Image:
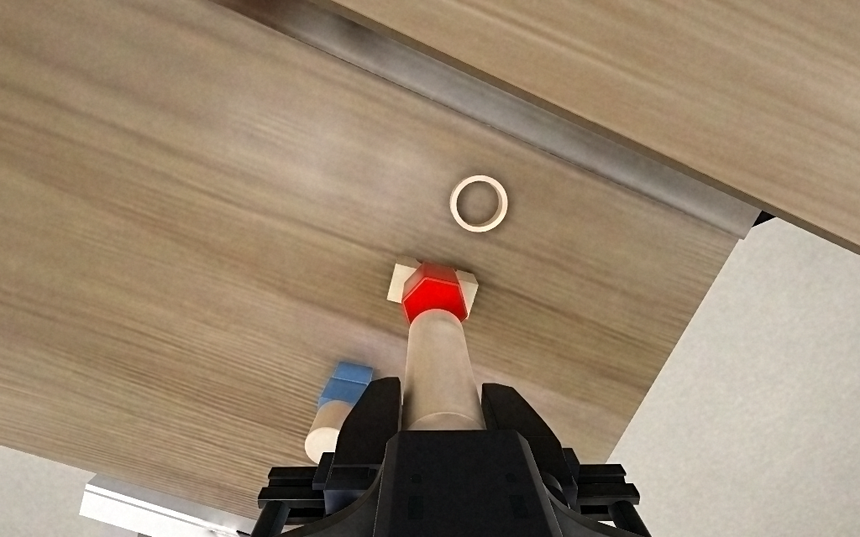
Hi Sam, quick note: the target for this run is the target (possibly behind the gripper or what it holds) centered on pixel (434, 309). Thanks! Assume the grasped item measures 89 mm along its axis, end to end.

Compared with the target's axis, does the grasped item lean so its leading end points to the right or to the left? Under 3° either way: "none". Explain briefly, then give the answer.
Leading end at (436, 333)
50 mm back along its center line: (440, 384)
If it were straight, that would be at (439, 383)
The difference has a component of 1.0 px to the right
At about 2.38 px/mm, that's 1.0 / 2.38 = 0.4 mm
Its back end leans asin(0.4 / 50) = 0° that way
Final answer: none
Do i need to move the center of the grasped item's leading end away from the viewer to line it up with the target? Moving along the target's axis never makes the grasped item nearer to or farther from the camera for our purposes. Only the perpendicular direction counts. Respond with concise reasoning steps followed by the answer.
Leading end at (436, 333), target at (434, 309)
Gap along the axis ≈ 25.1 mm
Pushed straight on, it lands at (434, 315)
Its miss has a component of 6.6 px away from the viewer
Scale that way ≈ 1.52 px/mm
Offset = 6.6 / 1.52 = 4.3 mm
Final answer: no
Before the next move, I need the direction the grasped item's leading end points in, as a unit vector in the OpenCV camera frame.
[-0.02, -0.26, 0.96]
